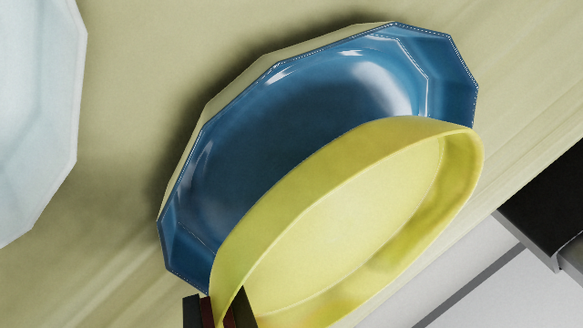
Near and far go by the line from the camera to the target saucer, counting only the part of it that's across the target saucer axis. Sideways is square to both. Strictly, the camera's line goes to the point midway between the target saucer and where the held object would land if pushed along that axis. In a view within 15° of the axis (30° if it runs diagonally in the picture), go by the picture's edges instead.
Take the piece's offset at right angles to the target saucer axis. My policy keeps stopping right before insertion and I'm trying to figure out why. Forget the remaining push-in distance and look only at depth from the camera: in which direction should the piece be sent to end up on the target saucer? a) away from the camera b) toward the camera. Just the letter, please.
a

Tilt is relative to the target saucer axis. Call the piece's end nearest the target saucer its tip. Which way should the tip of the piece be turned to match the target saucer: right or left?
Right

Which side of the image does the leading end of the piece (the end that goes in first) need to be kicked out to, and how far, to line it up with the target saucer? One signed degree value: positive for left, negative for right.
-3.5°

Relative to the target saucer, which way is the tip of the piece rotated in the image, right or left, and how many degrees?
Left, 3.5 degrees

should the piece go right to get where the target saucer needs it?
yes

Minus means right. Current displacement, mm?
7.9 mm

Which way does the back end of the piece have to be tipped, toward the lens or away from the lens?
Toward the lens

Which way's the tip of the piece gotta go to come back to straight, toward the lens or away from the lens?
Away

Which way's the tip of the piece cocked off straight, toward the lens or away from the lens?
Toward
